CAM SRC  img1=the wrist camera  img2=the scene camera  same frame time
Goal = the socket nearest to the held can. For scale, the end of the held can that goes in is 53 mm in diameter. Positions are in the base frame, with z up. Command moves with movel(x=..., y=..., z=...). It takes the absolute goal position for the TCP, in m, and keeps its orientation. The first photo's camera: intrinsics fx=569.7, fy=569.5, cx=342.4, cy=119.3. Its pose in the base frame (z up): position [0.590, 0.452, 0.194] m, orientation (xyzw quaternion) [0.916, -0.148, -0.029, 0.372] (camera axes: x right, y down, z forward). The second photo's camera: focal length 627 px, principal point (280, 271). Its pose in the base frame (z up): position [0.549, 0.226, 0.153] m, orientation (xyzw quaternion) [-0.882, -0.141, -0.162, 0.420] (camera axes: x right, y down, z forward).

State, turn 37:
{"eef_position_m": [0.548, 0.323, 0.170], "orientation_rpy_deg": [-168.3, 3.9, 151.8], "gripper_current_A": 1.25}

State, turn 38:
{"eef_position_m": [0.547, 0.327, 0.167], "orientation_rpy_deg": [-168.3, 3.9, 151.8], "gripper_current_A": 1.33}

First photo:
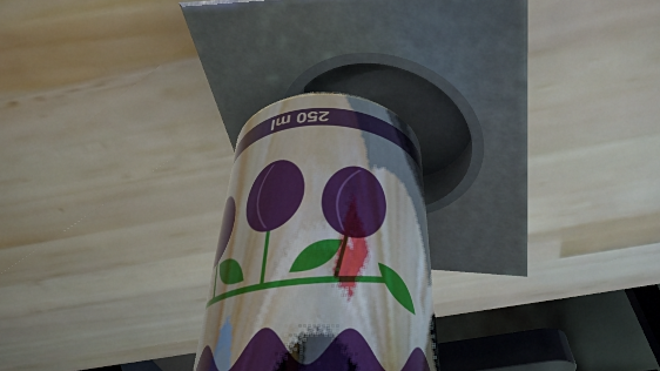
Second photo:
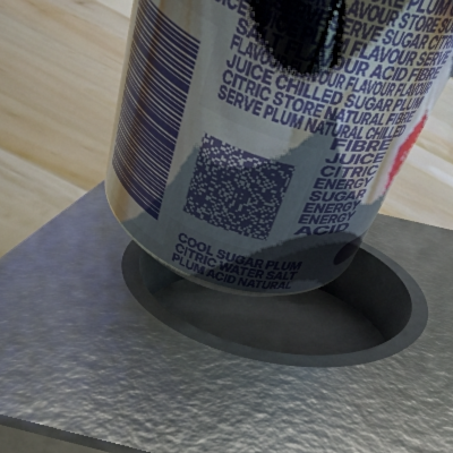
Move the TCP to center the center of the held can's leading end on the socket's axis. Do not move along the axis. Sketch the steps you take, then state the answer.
Now at [0.547, 0.327, 0.167]
Move by [0.011, -0.006, 0.004]
x: 0.547 + 0.011 = 0.558
y: 0.327 - 0.006 = 0.321
z: 0.167 + 0.004 = 0.171
=> movel(x=0.558, y=0.321, z=0.171)
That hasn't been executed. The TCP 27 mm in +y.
movel(x=0.547, y=0.354, z=0.167)
